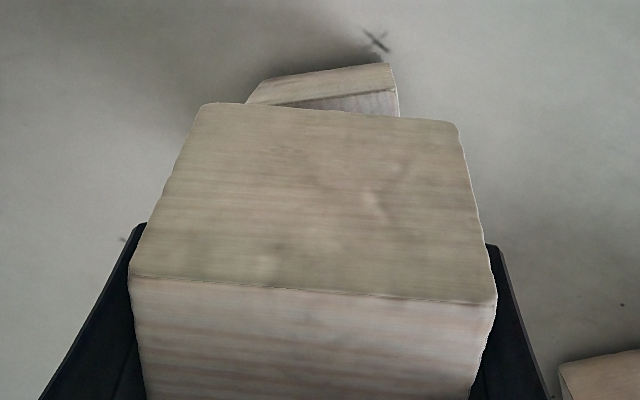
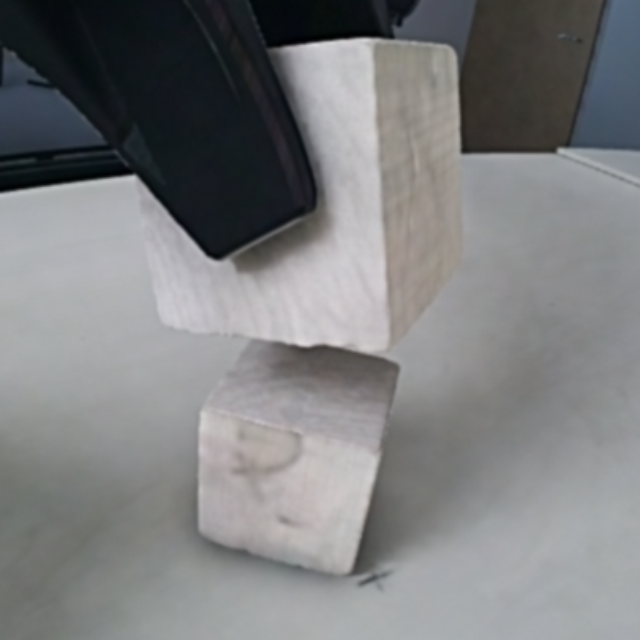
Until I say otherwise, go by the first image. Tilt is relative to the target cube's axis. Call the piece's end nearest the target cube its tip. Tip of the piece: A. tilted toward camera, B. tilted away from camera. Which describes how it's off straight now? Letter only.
A
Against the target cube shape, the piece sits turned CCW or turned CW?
CW
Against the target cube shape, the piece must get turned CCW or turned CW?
CCW
